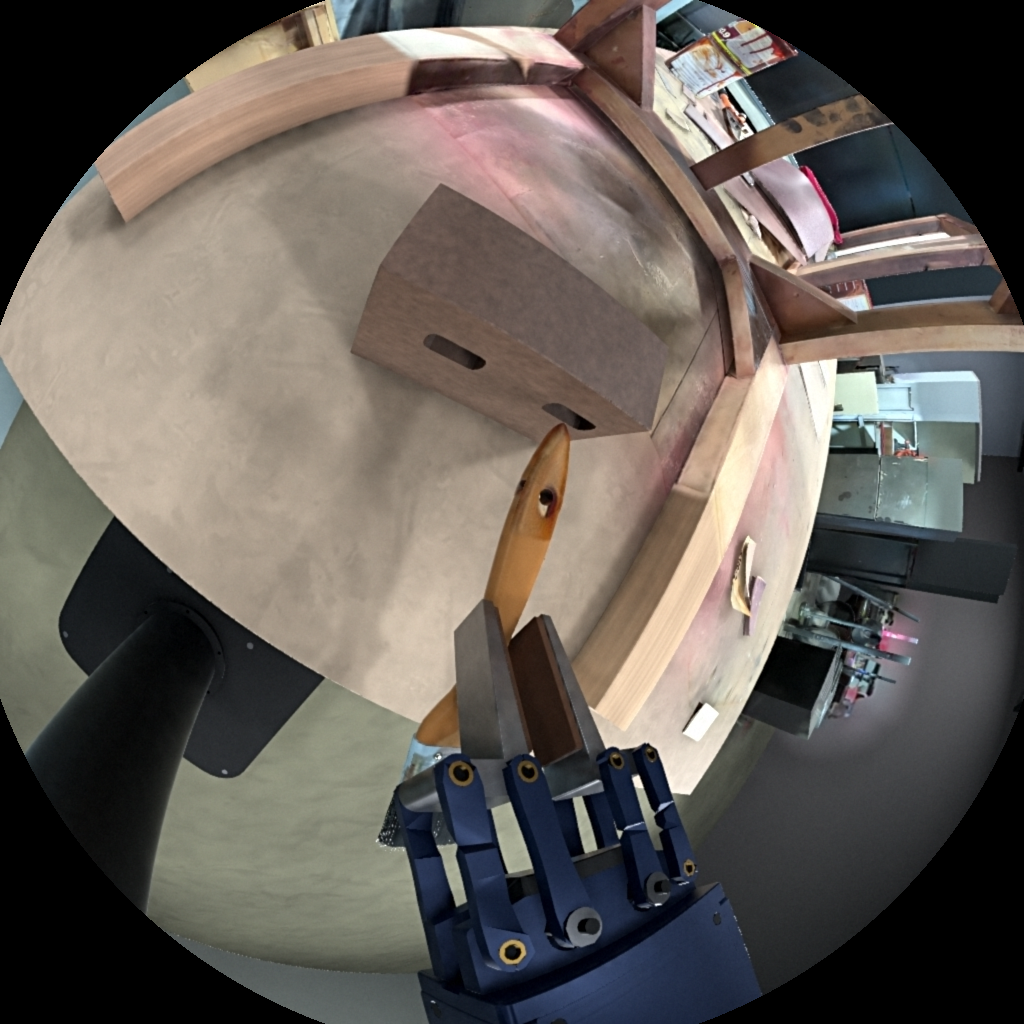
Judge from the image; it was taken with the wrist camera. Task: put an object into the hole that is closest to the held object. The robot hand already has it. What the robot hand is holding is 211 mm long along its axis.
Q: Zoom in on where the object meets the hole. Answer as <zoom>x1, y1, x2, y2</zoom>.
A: <zoom>440, 320, 710, 590</zoom>
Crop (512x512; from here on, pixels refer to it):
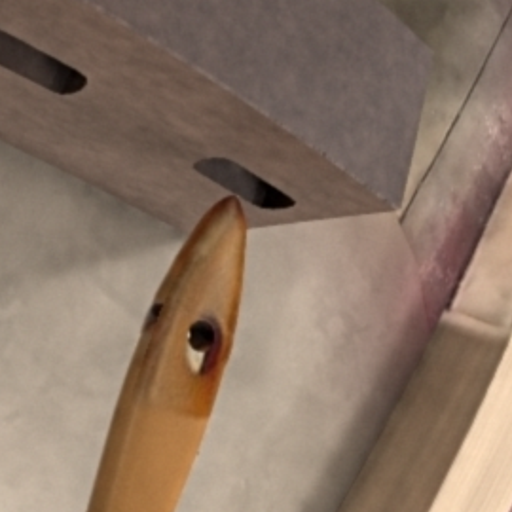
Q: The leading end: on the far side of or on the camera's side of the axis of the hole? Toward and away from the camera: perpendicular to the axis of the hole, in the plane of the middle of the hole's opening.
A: Camera's side
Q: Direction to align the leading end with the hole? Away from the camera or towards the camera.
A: Away
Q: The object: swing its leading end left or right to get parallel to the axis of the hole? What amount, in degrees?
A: 0 deg
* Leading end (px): (232, 196)
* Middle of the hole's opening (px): (244, 184)
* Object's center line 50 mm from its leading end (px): (161, 418)
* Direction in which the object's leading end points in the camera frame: [0.32, -0.94, 0.10]
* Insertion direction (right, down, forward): [0.32, -0.94, 0.10]
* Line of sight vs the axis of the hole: 68 deg
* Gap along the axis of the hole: 6.4 mm
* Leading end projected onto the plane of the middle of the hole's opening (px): (241, 171)
